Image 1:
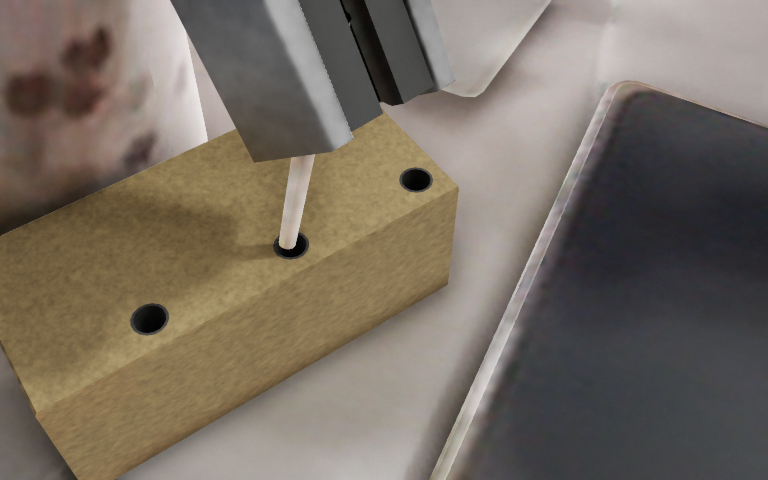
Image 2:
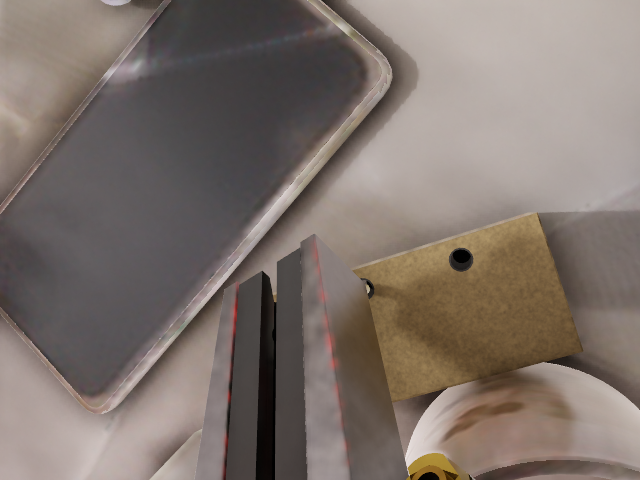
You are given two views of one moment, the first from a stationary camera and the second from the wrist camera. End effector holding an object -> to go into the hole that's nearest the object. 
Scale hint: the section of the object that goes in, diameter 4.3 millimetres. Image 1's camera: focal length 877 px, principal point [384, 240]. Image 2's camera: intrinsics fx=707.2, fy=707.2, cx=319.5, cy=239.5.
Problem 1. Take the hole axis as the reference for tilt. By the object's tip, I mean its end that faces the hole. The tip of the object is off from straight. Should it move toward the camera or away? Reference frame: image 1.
away
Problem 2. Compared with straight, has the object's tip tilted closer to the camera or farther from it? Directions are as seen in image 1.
Closer to the camera.
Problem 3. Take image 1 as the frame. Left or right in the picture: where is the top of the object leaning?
Right
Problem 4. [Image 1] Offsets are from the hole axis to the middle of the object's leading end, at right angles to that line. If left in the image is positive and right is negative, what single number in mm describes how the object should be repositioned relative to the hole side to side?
-0.7 mm
